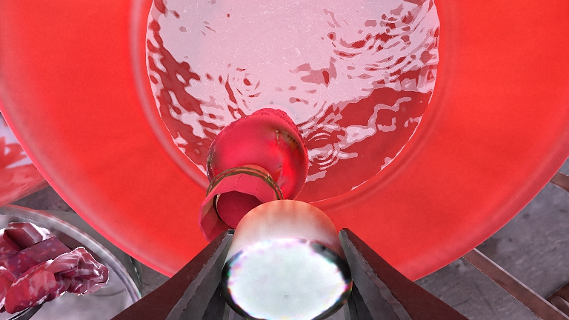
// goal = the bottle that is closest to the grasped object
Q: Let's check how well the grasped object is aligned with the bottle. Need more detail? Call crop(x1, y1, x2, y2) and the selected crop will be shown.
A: crop(130, 30, 420, 320)
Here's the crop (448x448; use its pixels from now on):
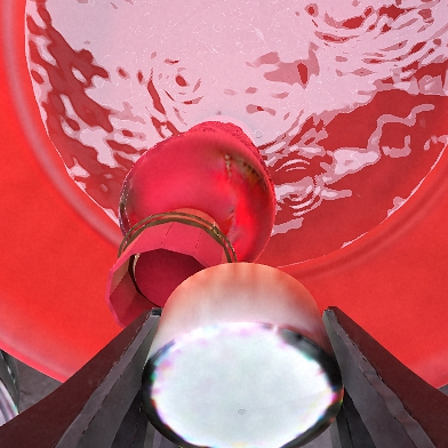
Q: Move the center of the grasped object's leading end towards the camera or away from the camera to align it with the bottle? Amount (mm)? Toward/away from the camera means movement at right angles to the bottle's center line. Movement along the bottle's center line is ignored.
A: 5.6 mm away
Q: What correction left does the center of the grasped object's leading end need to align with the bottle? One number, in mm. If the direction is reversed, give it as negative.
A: 24.1
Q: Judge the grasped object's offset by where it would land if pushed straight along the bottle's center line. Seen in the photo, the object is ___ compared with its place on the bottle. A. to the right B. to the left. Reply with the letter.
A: A
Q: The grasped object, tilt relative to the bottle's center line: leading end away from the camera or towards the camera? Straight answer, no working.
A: towards
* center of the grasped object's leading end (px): [240, 327]
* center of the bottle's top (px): [165, 300]
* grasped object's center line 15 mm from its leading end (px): [240, 373]
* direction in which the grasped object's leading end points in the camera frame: [0.00, -0.40, 0.92]
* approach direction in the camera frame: [0.03, -0.33, 0.94]
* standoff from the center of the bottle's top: 12.5 mm
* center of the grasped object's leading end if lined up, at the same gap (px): [155, 326]
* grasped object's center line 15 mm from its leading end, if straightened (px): [239, 369]
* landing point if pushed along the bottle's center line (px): [241, 300]
